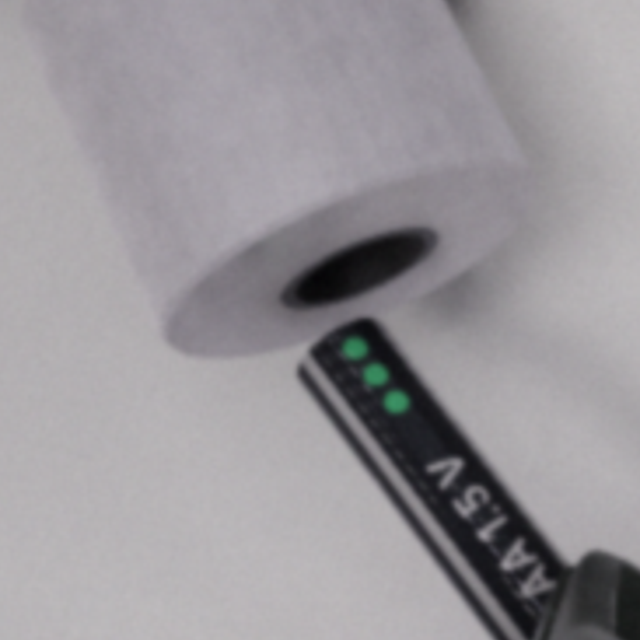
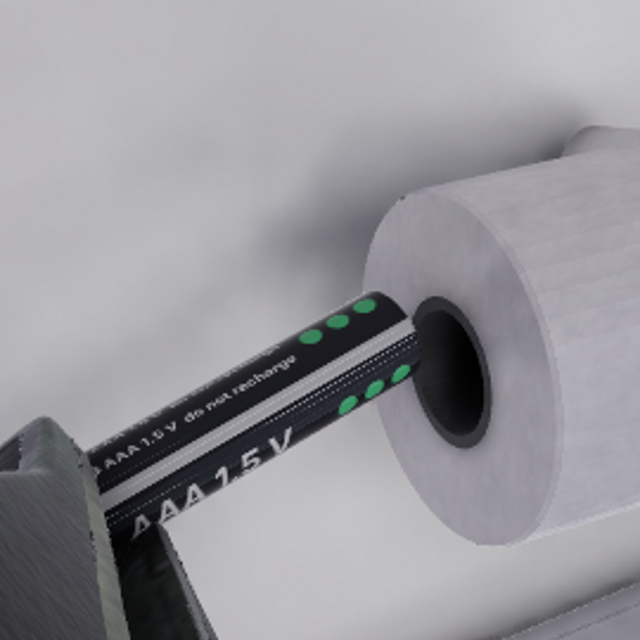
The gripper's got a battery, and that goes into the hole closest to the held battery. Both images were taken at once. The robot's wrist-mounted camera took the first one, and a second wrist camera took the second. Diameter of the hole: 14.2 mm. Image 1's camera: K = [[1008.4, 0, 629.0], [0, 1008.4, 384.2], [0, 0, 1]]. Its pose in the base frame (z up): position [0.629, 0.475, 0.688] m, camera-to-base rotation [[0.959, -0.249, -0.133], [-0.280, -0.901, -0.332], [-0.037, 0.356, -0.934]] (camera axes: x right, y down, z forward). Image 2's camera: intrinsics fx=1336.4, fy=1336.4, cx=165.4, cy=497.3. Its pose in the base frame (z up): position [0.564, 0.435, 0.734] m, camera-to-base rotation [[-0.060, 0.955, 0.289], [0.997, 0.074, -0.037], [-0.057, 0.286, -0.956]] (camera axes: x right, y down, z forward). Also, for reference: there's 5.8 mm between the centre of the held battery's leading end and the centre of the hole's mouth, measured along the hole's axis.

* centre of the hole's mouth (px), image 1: [361, 269]
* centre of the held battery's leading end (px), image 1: [337, 347]
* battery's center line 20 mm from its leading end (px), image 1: [451, 496]
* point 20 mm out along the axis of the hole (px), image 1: [445, 443]
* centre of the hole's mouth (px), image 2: [448, 373]
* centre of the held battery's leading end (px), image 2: [394, 330]
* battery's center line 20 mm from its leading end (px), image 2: [242, 418]
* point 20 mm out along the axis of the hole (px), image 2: [284, 416]
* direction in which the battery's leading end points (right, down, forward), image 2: [0.83, -0.49, 0.26]
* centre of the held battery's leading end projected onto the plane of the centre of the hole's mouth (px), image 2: [441, 319]
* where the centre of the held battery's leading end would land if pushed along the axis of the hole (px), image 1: [313, 298]
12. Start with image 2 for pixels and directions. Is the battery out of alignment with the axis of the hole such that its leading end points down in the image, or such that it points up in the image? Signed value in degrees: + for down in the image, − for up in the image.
-14.5
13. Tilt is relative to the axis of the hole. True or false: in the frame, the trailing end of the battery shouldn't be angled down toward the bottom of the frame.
True
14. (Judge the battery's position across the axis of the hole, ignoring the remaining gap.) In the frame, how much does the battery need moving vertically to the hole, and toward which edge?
5.9 mm, toward the bottom edge
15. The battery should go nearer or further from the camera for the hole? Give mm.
Further, 1.5 mm.
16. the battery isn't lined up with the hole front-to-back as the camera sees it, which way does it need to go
back, away from the camera
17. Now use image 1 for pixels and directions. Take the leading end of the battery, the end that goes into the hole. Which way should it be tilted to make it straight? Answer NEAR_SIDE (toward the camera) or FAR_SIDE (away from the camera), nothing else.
NEAR_SIDE
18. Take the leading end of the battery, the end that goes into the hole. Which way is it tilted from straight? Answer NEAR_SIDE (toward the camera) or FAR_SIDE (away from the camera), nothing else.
FAR_SIDE
